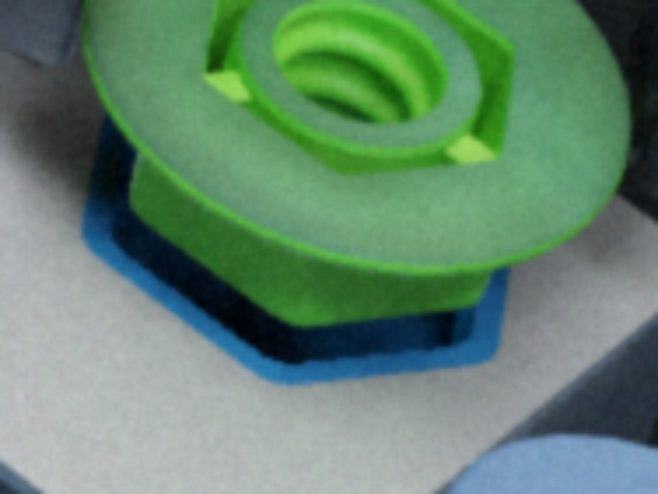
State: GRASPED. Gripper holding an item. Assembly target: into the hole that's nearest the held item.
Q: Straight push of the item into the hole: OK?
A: Yes. It's lined up and straight, so push it straight in.
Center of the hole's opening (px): [301, 220]
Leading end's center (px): [314, 192]
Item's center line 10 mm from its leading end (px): [353, 82]
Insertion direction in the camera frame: [-0.23, 0.73, 0.65]
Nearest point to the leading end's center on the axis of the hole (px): [313, 189]
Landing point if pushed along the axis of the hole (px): [302, 223]
